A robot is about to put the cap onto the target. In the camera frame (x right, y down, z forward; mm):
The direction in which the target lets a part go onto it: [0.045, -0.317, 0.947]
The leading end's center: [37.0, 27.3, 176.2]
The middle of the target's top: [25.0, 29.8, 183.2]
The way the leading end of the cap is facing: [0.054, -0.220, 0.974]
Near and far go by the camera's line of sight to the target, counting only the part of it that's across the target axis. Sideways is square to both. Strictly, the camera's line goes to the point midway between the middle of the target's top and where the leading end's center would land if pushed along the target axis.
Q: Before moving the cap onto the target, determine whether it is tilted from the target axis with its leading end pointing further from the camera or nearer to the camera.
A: further
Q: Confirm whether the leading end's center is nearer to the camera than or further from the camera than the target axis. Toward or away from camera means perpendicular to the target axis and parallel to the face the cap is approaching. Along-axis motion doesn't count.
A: nearer
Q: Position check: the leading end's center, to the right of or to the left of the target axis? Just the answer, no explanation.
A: right
